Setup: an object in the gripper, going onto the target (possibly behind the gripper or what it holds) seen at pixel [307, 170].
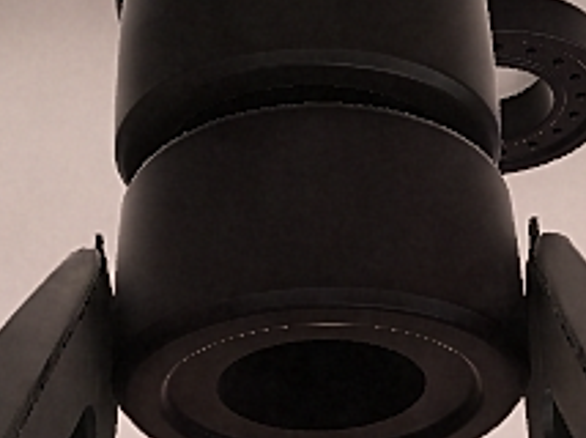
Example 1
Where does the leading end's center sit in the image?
(315, 212)
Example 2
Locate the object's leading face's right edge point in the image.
(509, 206)
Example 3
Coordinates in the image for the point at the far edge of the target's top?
(310, 261)
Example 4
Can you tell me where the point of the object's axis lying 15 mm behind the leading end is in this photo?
(319, 329)
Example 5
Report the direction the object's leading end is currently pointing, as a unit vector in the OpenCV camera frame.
[-0.02, -0.78, 0.62]
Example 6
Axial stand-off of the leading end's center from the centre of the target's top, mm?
3.4 mm
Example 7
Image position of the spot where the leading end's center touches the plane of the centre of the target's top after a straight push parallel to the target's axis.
(315, 186)
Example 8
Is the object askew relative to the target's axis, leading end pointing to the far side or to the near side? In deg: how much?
far side, 2°
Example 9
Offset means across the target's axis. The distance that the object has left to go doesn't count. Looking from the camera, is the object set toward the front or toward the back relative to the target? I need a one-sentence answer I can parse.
It is set toward the back.
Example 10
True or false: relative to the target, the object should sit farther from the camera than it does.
False
